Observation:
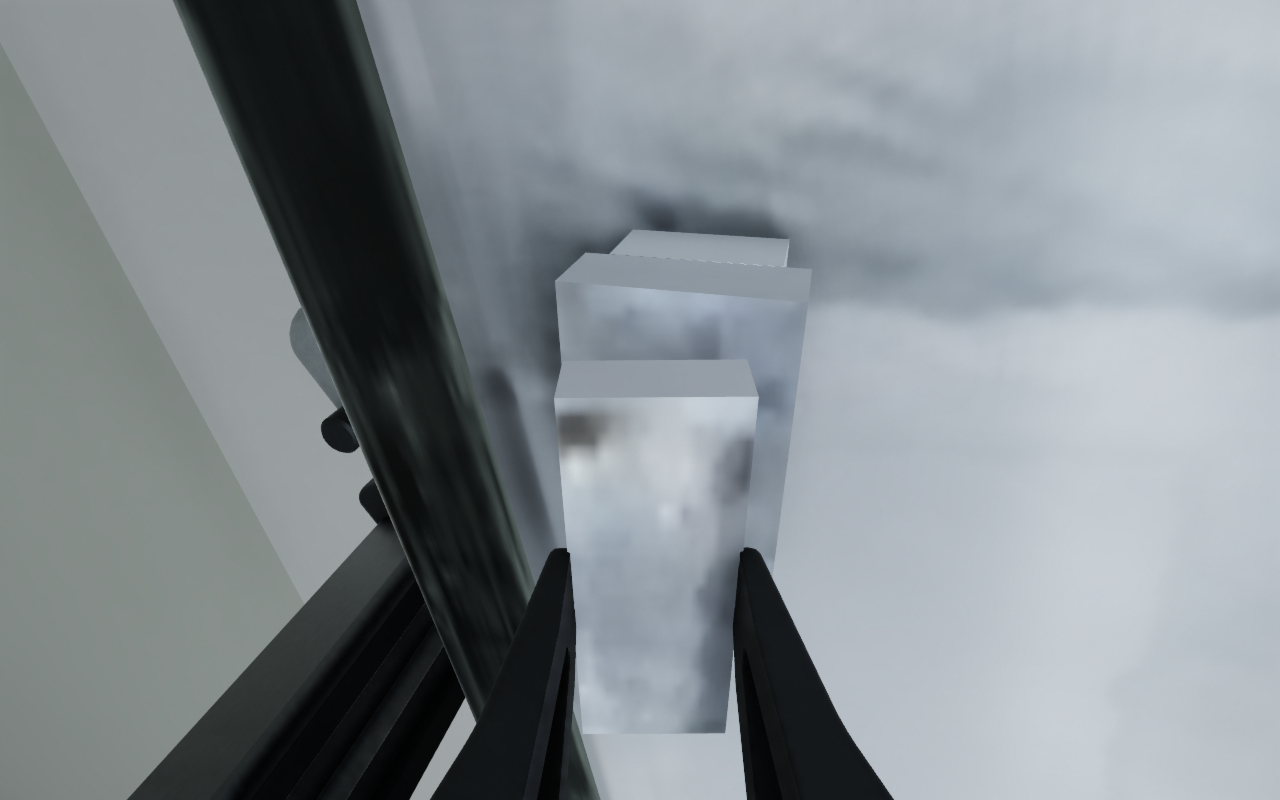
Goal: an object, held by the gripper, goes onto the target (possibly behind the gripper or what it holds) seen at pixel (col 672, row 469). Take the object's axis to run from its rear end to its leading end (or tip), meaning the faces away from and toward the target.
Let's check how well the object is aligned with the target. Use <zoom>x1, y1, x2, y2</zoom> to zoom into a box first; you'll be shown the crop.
<zoom>220, 70, 950, 800</zoom>
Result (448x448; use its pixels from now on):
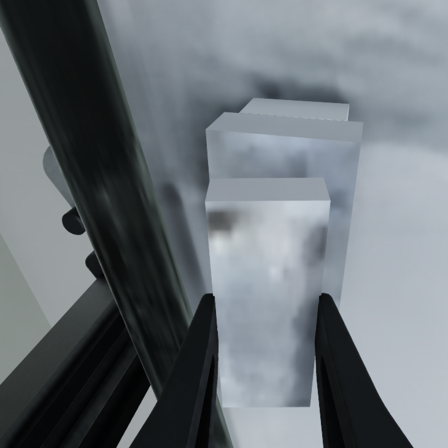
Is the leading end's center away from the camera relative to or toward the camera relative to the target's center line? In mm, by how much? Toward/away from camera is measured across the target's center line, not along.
Away, 5.9 mm
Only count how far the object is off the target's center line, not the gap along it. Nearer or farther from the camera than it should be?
farther
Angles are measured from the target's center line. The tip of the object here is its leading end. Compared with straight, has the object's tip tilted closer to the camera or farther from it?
Farther from the camera.
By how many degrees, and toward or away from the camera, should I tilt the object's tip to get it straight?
3.7 degrees, toward the camera.
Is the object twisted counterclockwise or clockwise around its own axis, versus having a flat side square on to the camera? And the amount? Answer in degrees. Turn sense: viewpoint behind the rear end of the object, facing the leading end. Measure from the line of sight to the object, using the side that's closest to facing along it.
Clockwise, 1.3 degrees
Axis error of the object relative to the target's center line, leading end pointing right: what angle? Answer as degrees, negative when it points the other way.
-14.3
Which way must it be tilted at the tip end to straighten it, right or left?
right
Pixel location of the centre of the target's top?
[277, 245]
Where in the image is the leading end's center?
[266, 293]
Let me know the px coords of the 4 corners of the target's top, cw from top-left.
[204, 128], [362, 141], [336, 338], [219, 315]
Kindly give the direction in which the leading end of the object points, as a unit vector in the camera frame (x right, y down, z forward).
[0.00, -0.51, 0.86]
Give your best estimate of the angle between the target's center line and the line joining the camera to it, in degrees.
38.0 degrees
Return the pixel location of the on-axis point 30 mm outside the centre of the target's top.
[253, 309]
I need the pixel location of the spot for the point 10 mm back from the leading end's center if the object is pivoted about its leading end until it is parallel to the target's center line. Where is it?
[257, 317]
